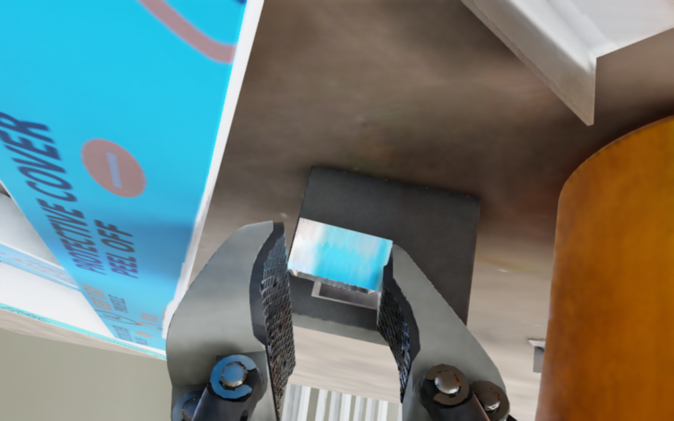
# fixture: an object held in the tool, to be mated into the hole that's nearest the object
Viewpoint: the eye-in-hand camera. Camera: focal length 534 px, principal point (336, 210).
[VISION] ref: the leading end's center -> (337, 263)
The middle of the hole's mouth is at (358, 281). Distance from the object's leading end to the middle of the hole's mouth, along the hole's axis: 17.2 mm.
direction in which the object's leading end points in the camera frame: [-0.01, 0.19, 0.98]
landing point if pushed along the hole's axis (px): (337, 279)

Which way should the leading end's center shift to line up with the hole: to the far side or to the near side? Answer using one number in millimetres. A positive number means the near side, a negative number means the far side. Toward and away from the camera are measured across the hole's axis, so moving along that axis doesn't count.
0

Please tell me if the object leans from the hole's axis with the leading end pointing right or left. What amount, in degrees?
2 deg left

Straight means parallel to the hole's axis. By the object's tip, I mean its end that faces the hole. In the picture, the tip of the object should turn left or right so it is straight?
right

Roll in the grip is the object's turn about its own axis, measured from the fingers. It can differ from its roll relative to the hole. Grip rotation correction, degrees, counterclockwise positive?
+16°

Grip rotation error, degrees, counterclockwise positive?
-16°

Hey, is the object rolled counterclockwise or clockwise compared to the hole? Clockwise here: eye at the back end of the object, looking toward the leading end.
clockwise

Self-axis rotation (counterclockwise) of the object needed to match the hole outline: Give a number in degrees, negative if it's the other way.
2

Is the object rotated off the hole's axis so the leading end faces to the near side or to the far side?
far side
